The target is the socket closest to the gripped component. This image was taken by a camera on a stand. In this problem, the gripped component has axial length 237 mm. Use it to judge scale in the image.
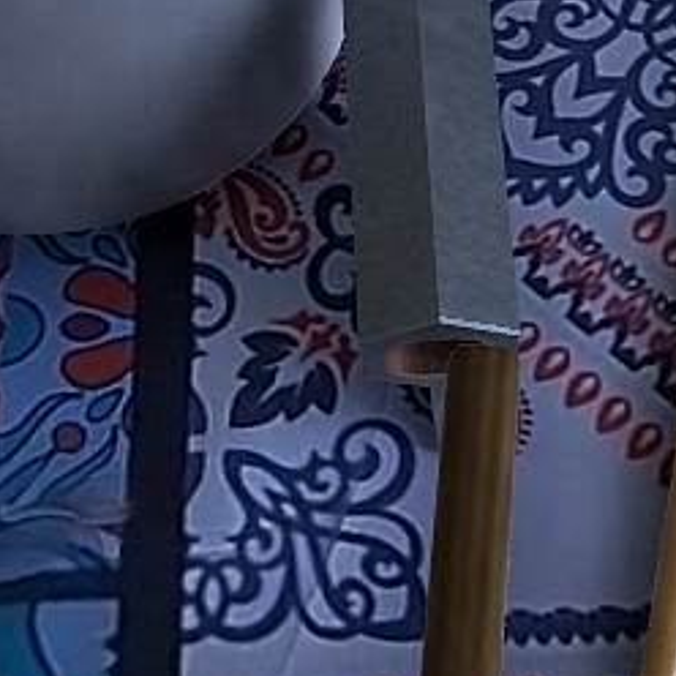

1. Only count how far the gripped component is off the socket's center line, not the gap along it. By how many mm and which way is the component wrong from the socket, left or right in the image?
4.5 mm right
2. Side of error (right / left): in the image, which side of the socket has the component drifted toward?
Right
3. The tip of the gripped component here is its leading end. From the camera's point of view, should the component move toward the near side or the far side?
Toward the far side.
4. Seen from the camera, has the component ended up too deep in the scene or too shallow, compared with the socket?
Too shallow
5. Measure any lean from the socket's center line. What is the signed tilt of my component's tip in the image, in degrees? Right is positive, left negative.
8°
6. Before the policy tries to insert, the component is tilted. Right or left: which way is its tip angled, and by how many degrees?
Right, 8 degrees
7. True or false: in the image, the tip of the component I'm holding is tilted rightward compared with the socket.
True
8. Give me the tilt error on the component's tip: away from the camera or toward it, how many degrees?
Away from the camera, 5°
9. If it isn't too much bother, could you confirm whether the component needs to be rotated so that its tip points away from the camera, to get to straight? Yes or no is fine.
No
